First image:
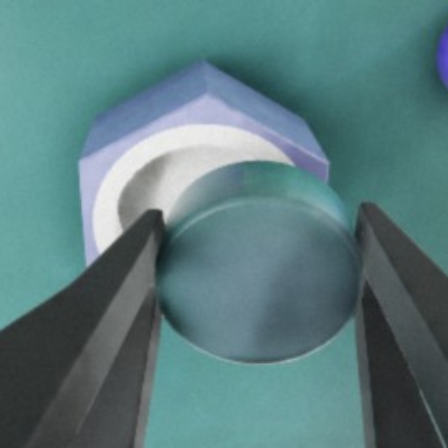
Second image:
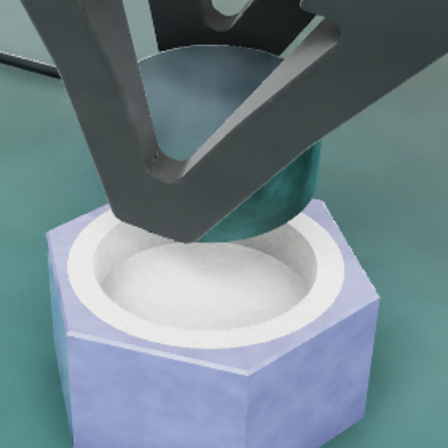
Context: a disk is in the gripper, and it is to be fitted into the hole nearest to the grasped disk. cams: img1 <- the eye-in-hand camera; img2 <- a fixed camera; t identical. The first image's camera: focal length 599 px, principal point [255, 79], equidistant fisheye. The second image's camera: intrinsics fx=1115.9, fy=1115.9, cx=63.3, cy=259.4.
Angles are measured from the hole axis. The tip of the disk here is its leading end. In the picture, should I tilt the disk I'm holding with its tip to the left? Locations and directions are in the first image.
Yes

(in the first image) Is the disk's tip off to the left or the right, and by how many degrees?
The right, 7°

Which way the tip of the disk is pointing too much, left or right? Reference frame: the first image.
It points too much to the right.

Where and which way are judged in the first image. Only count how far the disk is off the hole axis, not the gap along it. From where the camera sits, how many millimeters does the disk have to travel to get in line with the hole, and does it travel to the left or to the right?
10.6 mm, to the left

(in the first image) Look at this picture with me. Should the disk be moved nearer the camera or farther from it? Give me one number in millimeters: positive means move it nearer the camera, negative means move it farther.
-0.6 mm

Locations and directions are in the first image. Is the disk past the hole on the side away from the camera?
No

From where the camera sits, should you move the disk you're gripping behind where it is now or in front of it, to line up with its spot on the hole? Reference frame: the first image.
Behind
